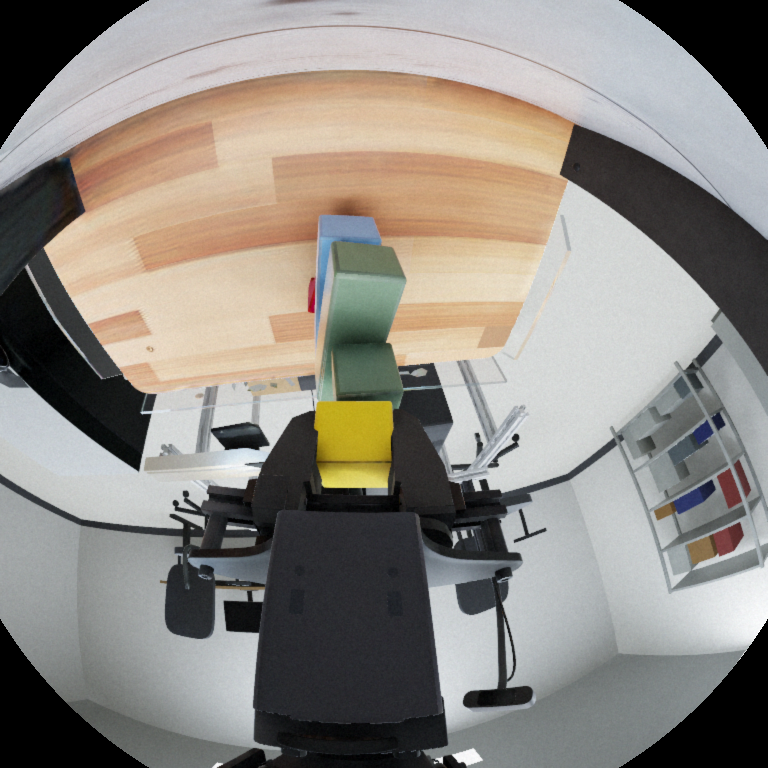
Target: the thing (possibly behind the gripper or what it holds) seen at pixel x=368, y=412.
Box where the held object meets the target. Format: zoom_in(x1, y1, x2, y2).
zoom_in(250, 360, 420, 530)
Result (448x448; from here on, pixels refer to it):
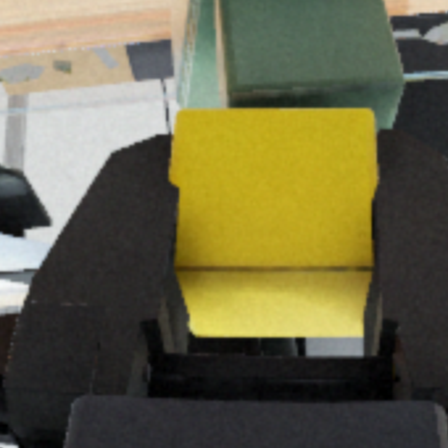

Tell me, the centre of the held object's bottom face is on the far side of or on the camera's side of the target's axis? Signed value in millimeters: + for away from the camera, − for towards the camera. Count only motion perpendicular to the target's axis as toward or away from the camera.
-4

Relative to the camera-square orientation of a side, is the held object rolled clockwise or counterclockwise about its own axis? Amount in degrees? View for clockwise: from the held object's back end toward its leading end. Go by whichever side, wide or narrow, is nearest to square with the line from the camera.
Counterclockwise, 3.2°

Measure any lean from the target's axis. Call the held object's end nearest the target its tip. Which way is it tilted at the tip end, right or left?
right

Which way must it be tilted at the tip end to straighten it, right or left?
left

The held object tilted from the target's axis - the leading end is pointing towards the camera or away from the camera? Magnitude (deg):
Away, 1.5°

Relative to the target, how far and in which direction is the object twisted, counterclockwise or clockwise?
It's twisted 4.9° counterclockwise.

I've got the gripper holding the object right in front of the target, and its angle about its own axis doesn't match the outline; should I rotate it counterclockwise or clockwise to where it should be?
Rotate it 4.9° clockwise.
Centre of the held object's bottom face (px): (278, 156)
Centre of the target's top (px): (312, 139)
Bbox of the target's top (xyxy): [227, 81, 409, 188]
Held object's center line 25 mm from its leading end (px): (276, 300)
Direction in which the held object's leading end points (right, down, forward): [-0.03, -0.79, 0.61]
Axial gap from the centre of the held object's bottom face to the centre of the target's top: 4 mm
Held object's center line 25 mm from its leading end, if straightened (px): (299, 299)
